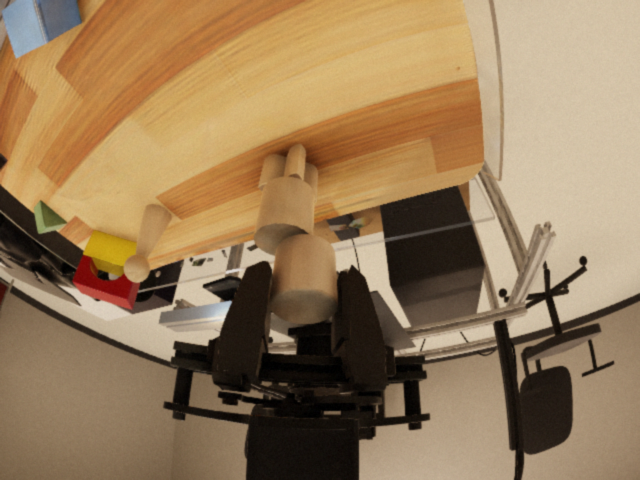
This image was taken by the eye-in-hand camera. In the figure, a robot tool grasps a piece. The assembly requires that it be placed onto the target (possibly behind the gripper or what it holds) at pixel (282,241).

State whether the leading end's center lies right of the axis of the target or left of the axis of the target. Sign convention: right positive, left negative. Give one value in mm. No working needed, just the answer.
11
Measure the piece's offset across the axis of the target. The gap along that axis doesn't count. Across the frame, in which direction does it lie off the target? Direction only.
right
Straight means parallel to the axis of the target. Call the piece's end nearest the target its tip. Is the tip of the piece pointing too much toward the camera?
No
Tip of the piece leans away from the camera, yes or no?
Yes
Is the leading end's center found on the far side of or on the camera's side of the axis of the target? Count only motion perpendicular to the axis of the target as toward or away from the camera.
Far side
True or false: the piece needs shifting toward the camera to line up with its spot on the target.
True
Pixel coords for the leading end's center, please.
(305, 254)
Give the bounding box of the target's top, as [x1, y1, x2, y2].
[253, 223, 312, 257]
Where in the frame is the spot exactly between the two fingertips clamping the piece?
(304, 275)
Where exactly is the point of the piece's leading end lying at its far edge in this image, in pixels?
(303, 273)
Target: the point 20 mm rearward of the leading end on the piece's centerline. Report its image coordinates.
(304, 288)
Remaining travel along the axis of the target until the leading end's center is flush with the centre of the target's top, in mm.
4 mm
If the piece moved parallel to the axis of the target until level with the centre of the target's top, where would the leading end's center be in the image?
(305, 248)
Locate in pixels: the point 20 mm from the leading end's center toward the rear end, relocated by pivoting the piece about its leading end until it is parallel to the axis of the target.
(303, 292)
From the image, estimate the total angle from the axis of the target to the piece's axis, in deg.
11
